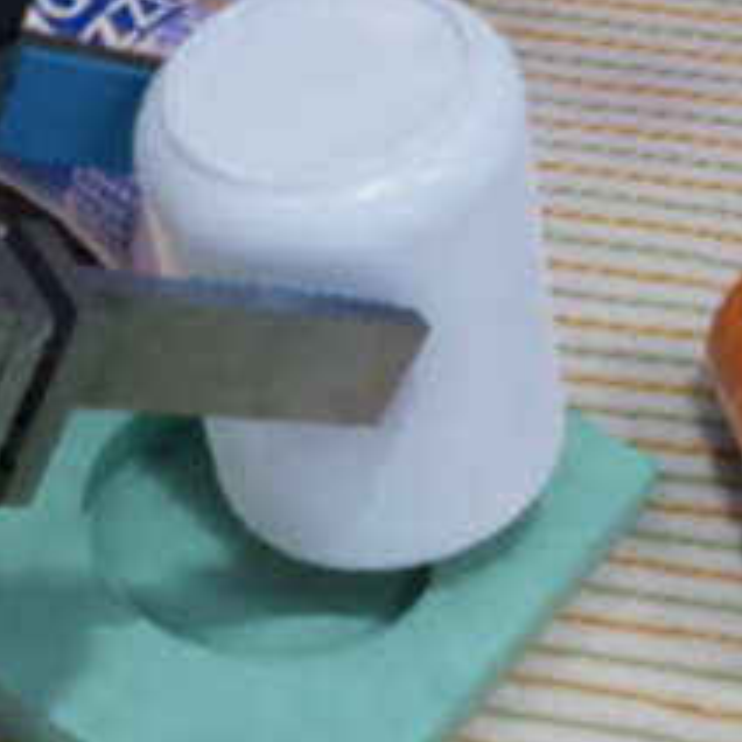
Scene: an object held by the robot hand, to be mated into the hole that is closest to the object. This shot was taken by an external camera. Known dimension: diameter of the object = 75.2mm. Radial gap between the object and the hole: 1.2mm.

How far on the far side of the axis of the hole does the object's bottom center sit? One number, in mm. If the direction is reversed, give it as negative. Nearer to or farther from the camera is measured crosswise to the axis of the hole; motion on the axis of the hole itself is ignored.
19.3

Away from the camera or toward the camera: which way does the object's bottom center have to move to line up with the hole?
toward

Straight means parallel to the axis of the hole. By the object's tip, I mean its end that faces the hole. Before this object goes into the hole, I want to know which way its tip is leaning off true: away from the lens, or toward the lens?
Away from the lens

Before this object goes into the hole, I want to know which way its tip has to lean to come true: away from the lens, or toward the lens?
Toward the lens

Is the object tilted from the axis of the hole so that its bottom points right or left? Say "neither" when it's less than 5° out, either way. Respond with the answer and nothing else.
right
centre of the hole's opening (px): (263, 514)
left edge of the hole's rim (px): (84, 481)
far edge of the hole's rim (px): (289, 386)
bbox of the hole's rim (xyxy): [82, 383, 442, 658]
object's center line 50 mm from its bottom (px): (355, 265)
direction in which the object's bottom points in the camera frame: [0.19, 0.58, 0.79]
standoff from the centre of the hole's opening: 10.8 mm
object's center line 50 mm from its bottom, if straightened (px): (426, 262)
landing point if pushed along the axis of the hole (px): (381, 469)
